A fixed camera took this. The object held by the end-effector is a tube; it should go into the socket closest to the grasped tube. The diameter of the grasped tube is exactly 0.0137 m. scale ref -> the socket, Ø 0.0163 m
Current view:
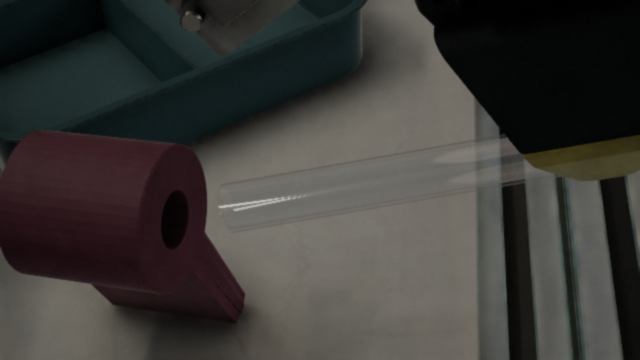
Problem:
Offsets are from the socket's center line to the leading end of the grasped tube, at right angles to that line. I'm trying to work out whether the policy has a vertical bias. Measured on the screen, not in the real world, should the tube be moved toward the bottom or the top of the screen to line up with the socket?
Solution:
Bottom

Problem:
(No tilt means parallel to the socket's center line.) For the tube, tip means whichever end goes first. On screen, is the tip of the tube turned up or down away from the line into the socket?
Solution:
down

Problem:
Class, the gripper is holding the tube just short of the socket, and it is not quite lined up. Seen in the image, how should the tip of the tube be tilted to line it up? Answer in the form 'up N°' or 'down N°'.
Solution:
up 16°

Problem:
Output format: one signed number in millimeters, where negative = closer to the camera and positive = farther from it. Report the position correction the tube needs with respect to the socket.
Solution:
-6

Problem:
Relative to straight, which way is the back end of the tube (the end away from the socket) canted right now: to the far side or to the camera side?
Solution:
Far side
